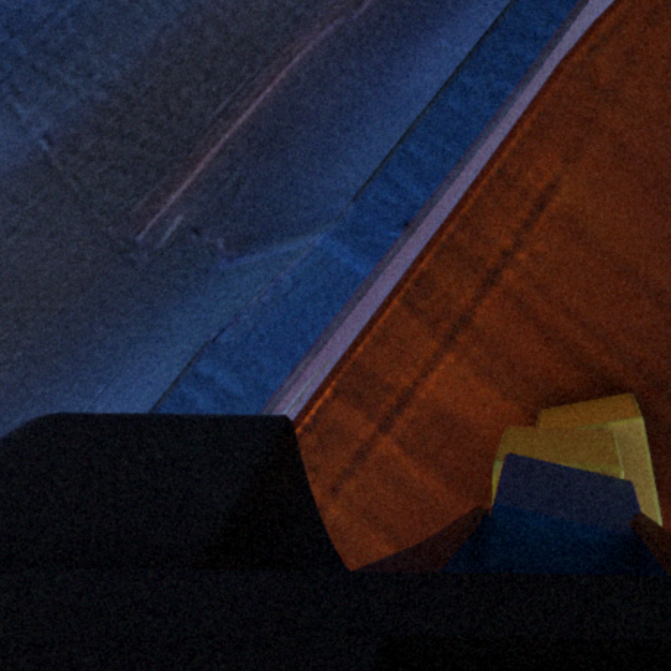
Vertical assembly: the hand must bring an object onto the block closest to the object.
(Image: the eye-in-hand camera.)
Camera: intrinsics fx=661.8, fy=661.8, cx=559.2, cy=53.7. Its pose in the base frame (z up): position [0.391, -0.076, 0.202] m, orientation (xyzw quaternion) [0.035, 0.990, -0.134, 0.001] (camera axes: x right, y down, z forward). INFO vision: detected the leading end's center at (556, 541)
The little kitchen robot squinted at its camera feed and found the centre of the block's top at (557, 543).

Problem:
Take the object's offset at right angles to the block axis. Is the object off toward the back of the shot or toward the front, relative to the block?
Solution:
Toward the front
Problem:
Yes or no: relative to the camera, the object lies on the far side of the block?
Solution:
No
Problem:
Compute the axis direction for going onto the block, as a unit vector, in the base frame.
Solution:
[0.00, 0.00, -1.00]
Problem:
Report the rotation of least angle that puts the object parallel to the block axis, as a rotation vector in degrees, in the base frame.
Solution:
[1, 1, 0]
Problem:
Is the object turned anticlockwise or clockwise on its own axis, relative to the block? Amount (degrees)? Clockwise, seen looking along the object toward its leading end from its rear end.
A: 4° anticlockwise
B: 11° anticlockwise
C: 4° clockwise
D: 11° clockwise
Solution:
D
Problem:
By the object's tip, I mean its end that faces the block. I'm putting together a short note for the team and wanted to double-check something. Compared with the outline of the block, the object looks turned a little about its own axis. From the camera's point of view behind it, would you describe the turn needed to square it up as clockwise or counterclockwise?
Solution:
Counterclockwise
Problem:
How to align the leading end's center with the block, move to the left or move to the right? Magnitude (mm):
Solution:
0.4 mm right
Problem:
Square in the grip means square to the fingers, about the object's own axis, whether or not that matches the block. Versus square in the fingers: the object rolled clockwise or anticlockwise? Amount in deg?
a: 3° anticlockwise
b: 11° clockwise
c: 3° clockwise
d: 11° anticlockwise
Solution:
b
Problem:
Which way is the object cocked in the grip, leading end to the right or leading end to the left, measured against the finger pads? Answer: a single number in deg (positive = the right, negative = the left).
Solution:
0
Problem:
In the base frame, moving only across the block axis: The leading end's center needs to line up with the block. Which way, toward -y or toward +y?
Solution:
+y
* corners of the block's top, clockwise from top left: (492, 461), (623, 463), (626, 631), (487, 629)
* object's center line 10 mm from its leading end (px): (555, 564)
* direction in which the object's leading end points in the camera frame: [0.00, 0.25, 0.97]
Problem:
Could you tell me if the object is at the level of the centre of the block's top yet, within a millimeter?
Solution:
yes
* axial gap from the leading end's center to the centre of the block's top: 0.6 mm
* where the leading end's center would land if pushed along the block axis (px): (556, 540)
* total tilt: 1°
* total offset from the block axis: 0.7 mm
